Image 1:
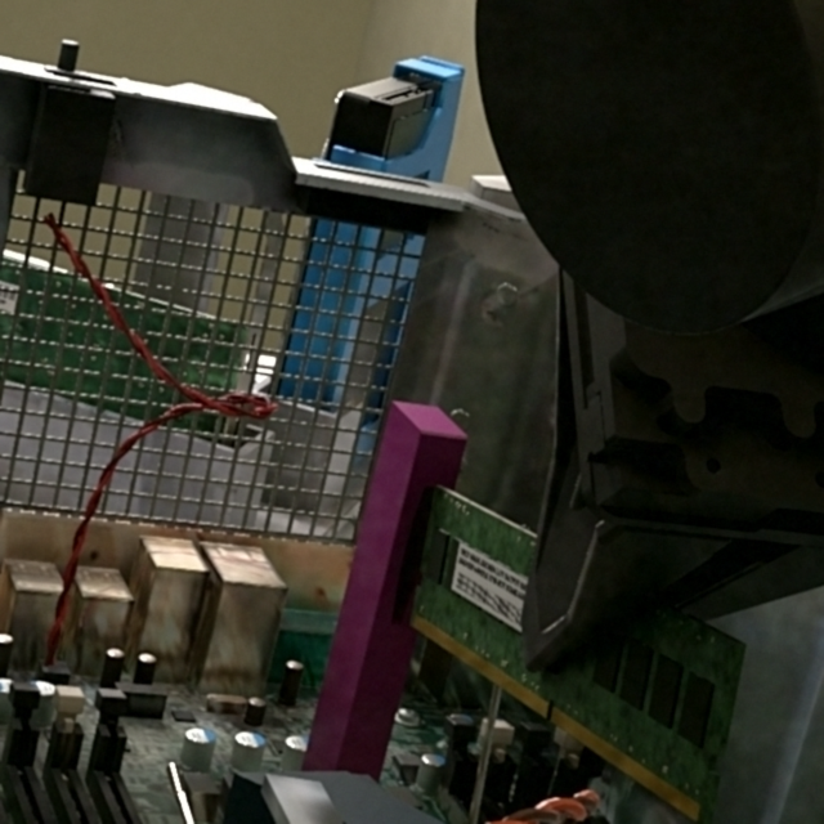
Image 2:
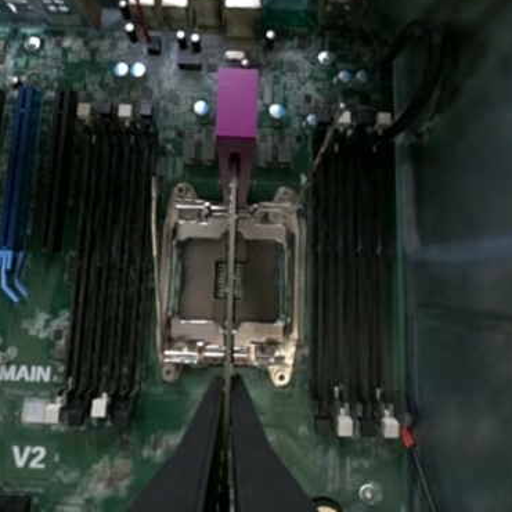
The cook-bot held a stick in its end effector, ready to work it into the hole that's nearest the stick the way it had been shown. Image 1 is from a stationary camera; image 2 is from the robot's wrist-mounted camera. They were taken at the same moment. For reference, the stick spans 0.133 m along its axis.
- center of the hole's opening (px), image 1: (413, 556)
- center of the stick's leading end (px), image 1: (425, 555)
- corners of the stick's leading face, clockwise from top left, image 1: (435, 484), (440, 485), (415, 625), (409, 624)
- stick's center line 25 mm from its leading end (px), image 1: (469, 582)
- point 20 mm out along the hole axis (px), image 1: (443, 591)
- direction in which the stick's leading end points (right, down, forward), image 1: [-0.36, -0.16, 0.92]
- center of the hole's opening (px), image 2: (234, 166)
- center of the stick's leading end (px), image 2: (234, 182)
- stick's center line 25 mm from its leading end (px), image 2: (232, 255)
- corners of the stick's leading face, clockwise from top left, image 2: (232, 161), (236, 161), (236, 198), (232, 198)
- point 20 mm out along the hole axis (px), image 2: (232, 224)
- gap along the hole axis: 6.1 mm
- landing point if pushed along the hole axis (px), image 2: (234, 164)
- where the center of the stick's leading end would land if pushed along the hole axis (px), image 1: (416, 544)
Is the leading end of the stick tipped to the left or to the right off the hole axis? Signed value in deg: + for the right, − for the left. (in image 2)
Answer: 0
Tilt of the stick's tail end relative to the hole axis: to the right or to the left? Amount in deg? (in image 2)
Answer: 0 degrees
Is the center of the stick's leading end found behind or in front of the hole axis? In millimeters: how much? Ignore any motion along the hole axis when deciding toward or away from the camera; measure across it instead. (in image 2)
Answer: 2.7 mm in front
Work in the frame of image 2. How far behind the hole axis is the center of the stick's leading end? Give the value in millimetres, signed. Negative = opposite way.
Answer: -2.7
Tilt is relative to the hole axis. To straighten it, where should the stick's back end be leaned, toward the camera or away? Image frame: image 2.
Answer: It should be leaned away from the camera.
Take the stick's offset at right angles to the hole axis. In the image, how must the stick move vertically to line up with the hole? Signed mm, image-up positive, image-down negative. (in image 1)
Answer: -2.6 mm
